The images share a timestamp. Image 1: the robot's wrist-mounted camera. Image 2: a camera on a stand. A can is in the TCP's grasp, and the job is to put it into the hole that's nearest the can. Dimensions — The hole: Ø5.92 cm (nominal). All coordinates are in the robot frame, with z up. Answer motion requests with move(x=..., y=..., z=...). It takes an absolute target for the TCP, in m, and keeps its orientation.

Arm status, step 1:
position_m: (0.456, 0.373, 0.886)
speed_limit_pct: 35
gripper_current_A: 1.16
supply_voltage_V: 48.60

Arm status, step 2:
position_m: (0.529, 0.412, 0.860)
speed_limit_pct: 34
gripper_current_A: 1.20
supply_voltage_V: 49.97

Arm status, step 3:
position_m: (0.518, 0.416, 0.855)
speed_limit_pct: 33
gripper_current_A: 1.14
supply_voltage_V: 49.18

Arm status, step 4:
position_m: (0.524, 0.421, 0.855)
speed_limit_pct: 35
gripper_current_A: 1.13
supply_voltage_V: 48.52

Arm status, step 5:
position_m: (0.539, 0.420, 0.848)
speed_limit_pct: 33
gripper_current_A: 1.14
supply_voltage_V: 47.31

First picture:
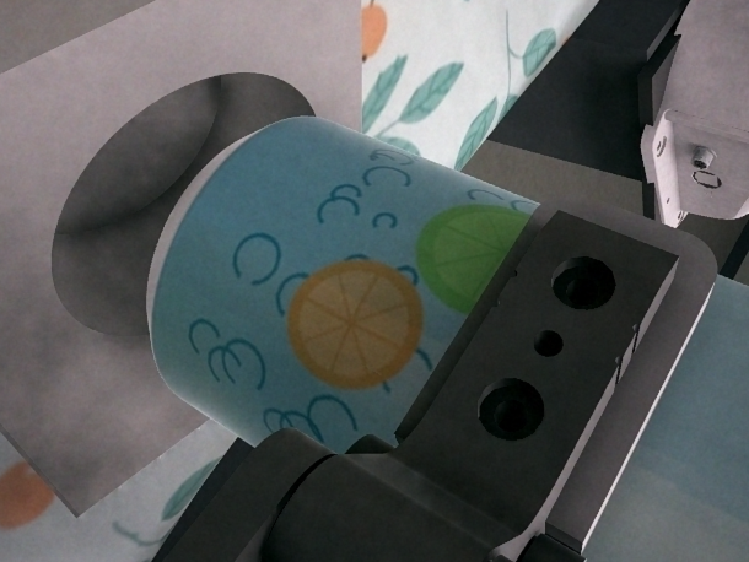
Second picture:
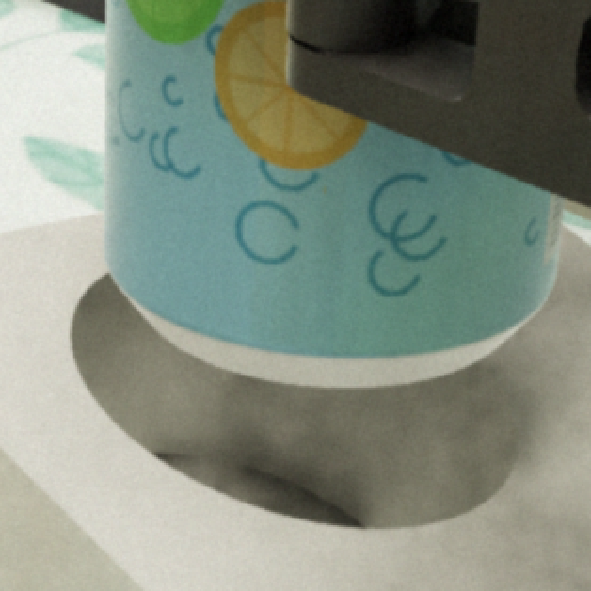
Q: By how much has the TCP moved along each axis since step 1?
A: (0.083, 0.047, -0.038)
